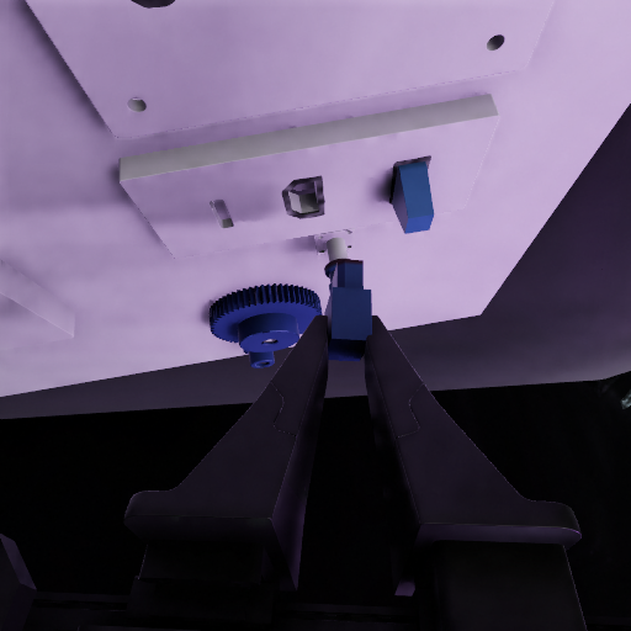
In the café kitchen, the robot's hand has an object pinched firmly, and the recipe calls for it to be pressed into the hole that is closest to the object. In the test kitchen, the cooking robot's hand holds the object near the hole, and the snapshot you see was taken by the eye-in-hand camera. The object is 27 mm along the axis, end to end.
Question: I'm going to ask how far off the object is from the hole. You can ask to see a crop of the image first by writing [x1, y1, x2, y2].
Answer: [150, 110, 470, 430]
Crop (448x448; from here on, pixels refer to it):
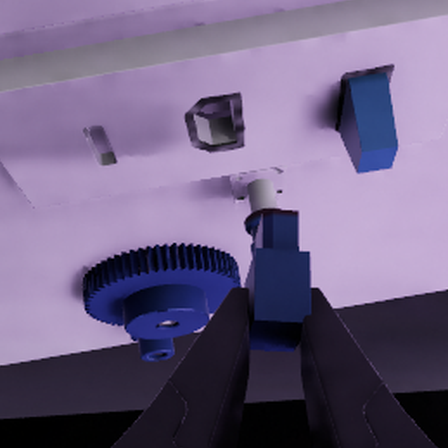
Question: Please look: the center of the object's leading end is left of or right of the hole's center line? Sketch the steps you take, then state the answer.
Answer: Leading end at (275, 226), hole at (215, 126)
Gap along the axis ≈ 30.2 mm
Pushed straight in, it lands at (253, 118)
Its miss has a component of 38.5 px right
Scale that way ≈ 4.06 px/mm
Offset = 38.5 / 4.06 = 9.5 mm
Answer: right
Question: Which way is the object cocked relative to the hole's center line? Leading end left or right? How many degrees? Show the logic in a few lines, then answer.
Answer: Leading end at (275, 226)
20 mm back along its center line: (275, 308)
If it were straight, that would be at (291, 307)
The difference has a component of 16.5 px left
At about 4.57 px/mm, that's 16.5 / 4.57 = 3.6 mm
Its tail end leans asin(3.6 / 20) = 10° that way, so its leading end points right
Answer: right, 10 degrees
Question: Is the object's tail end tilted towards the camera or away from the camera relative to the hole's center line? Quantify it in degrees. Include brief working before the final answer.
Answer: If it were straight, the object would be seen about 64° from end-on
It's seen about 63° from end-on
Its tail end leans 64 - 63 = 1° towards the camera, so its leading end points away from the camera
Answer: towards, 1 degree
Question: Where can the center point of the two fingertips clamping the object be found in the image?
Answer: (280, 296)
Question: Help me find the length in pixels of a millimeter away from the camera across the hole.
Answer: 2.4
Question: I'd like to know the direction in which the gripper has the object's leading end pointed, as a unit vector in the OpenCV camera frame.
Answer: [0.03, -0.93, 0.37]
